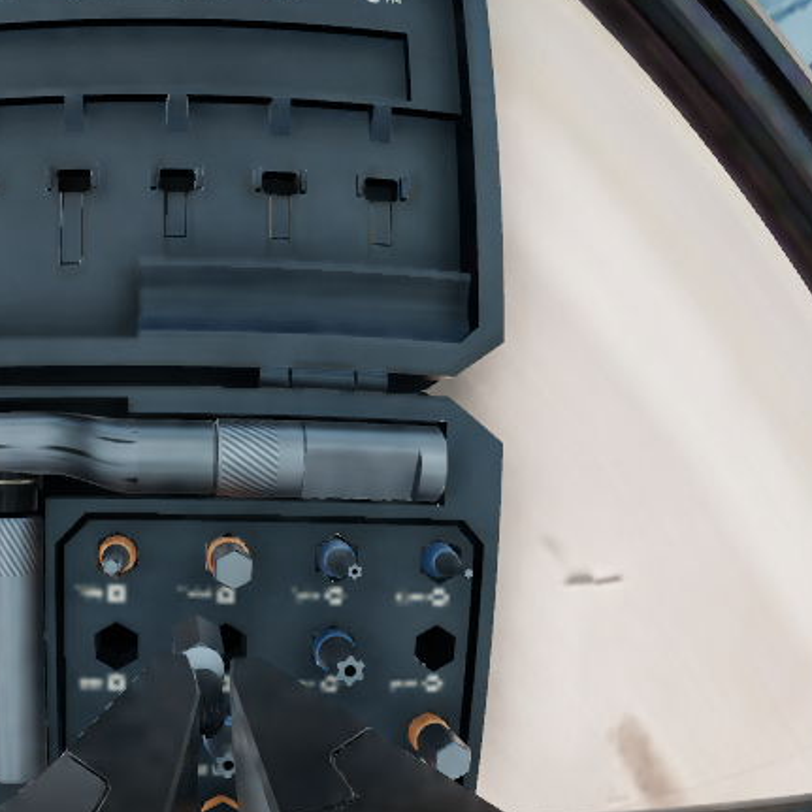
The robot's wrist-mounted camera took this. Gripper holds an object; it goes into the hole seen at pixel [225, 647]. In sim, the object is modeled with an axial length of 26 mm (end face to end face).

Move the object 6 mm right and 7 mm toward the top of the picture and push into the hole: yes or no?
No. That move goes the wrong way. Tilt the object's rear end 2° left and 12° toward the top of the picture, pivoting on its leading end. Move the object 6 mm right and 7 mm toward the bottom of the picture. Then slide it straight in.
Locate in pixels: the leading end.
x=195, y=637
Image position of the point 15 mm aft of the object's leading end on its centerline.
x=202, y=687
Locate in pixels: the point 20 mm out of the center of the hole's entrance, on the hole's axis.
x=234, y=679
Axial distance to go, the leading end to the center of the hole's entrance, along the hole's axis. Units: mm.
Hard to tell when looking along the axis: roughly 18 to 33 mm. A side view would help.
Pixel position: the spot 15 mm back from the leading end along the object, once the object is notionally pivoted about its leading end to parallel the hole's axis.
x=198, y=663
